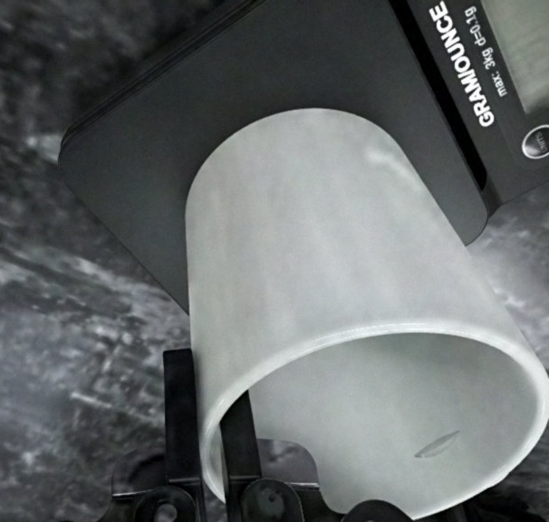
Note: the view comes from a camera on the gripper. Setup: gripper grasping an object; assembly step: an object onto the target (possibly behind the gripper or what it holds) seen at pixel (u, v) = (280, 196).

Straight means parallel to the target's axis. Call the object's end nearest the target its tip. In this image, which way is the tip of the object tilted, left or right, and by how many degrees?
Left, 2 degrees
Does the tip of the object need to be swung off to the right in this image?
Yes.
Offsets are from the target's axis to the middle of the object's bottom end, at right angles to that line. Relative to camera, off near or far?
Near
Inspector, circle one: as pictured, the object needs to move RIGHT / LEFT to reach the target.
Left
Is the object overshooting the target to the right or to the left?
right
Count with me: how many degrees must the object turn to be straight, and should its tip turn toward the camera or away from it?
4 degrees, away from the camera.
